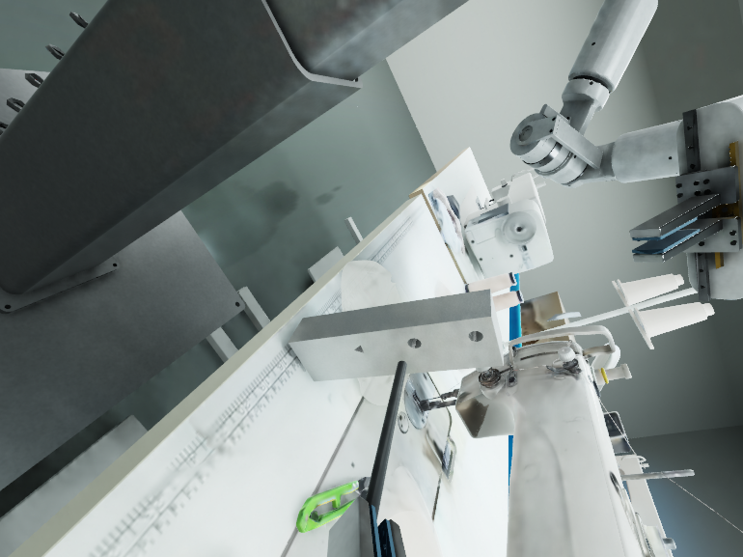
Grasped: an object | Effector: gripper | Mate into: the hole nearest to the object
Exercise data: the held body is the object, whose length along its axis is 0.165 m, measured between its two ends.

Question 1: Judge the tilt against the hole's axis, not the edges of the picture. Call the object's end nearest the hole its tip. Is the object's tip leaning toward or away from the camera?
It's leaning away from the camera.

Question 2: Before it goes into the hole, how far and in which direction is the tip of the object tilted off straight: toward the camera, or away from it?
13° away from the camera

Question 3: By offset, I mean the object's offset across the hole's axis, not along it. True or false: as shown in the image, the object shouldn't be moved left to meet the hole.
True
